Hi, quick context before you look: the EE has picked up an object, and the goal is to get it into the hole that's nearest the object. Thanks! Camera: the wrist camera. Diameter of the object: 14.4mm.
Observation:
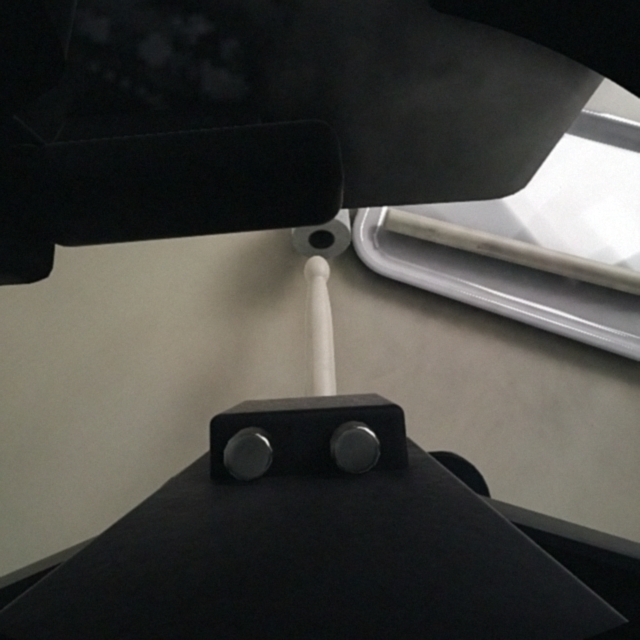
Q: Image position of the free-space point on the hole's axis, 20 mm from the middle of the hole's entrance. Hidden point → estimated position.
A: (322, 265)
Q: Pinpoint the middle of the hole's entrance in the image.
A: (321, 239)
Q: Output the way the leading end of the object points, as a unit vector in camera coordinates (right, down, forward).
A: [-0.03, -0.86, 0.50]
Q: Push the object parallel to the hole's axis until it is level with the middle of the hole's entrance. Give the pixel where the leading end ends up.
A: (315, 240)
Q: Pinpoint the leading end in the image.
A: (316, 258)
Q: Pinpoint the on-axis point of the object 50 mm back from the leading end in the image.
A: (318, 333)
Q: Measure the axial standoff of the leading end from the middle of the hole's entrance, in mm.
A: 14.5 mm
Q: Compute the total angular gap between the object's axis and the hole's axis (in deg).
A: 0.5 degrees
